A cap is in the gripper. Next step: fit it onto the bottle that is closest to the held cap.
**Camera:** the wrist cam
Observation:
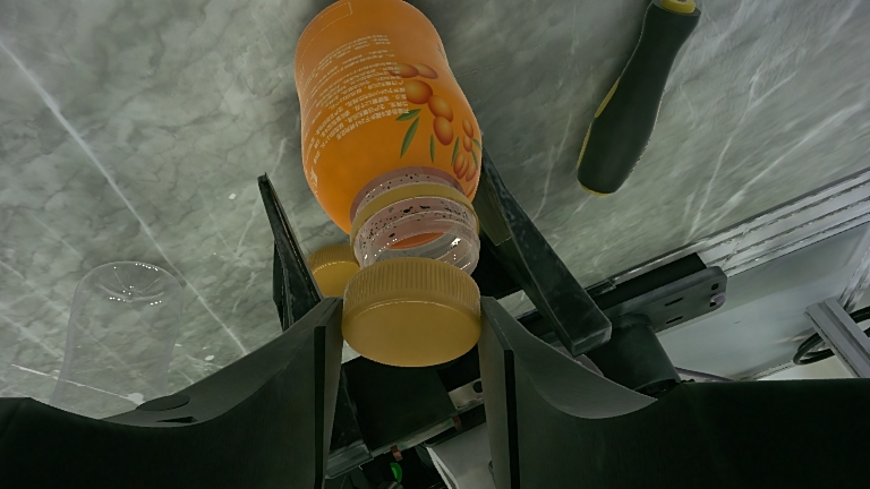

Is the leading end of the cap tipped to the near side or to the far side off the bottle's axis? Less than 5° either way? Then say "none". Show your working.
If it were straight, the cap would be seen about 58° from end-on
It's seen about 56° from end-on
Its tail end leans 58 - 56 = 2° to the near side, so its leading end points to the far side
Final answer: none
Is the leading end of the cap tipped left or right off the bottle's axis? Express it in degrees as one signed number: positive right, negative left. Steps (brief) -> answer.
Leading end at [412, 298]
10 mm back along its center line: [411, 327]
If it were straight, that would be at [419, 327]
The difference has a component of 7.1 px left
At about 3.49 px/mm, that's 7.1 / 3.49 = 2.0 mm
Its tail end leans asin(2.0 / 10) = 12° that way, so its leading end points right
Final answer: 12
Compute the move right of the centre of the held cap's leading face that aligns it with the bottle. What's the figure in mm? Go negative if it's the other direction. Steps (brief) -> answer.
Leading end at [412, 298], bottle at [423, 268]
Gap along the axis ≈ 5.5 mm
Pushed straight on, it lands at [408, 284]
Its miss has a component of 18.4 px left
Scale that way ≈ 3.31 px/mm
Offset = 18.4 / 3.31 = 5.6 mm
Final answer: 5.6
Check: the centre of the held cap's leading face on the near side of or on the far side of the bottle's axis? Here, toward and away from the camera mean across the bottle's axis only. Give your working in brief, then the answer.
Leading end at [412, 298], bottle at [423, 268]
Gap along the axis ≈ 5.5 mm
Pushed straight on, it lands at [408, 284]
Its miss has a component of 12.0 px to the far side
Scale that way ≈ 1.89 px/mm
Offset = 12.0 / 1.89 = 6.3 mm
Final answer: far side
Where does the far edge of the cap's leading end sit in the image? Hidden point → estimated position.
[421, 332]
